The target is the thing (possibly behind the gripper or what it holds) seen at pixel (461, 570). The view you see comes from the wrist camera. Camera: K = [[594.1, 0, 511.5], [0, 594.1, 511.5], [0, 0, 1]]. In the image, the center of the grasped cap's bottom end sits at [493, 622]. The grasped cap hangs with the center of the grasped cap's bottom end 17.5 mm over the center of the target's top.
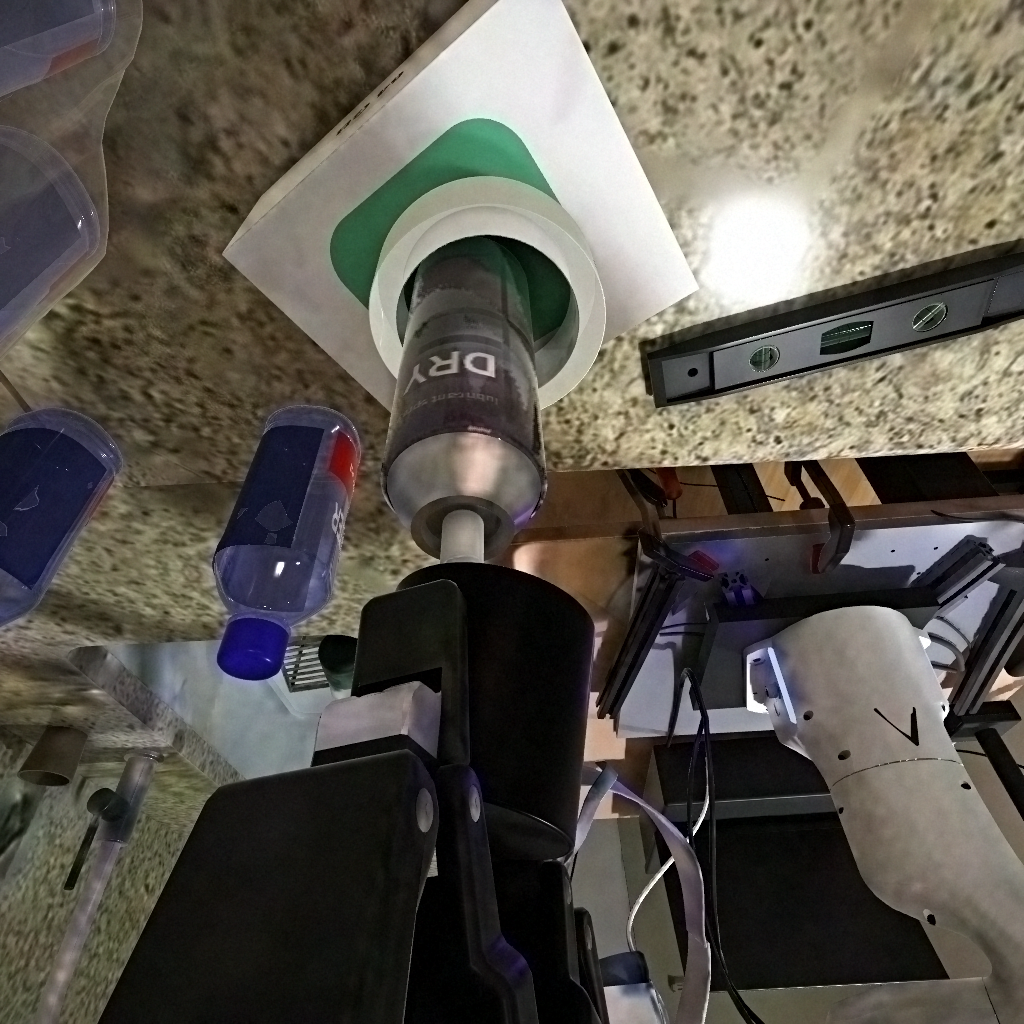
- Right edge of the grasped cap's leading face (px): [594, 641]
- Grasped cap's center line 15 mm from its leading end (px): [480, 677]
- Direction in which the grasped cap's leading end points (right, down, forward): [0.18, -0.75, 0.64]
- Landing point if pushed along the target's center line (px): [492, 566]
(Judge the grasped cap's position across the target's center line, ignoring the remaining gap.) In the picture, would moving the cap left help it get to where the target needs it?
Yes
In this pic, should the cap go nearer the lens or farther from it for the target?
Farther
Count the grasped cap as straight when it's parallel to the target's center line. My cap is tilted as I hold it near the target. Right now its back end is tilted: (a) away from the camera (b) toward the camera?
a
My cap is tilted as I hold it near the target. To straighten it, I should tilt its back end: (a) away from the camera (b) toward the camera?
b
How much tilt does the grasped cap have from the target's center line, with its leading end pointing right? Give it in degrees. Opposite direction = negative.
12
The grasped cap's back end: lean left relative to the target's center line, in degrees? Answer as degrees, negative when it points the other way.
12
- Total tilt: 12°
